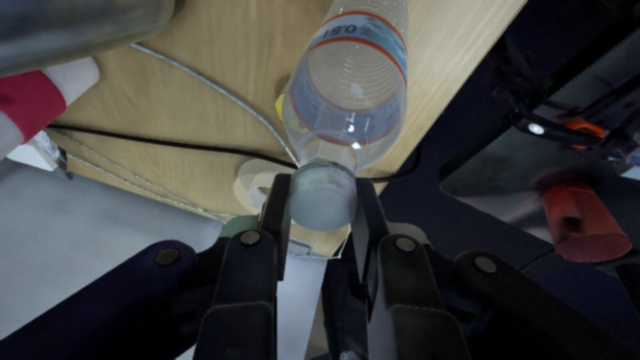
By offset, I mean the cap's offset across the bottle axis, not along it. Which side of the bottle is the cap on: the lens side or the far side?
the far side
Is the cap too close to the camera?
No.
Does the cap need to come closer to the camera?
Yes.
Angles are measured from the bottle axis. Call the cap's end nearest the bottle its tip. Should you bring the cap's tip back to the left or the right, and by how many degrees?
The right, 11°
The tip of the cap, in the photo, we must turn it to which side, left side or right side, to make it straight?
right
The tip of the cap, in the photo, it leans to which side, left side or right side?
left
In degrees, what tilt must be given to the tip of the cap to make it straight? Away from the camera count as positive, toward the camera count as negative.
-9°
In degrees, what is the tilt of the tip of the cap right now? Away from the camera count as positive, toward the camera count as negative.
+9°
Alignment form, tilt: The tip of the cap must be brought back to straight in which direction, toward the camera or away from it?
The tip must be brought back 9° toward the camera.
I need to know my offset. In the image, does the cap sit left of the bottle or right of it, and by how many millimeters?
Right of it, 0.7 mm
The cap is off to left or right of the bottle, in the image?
Right
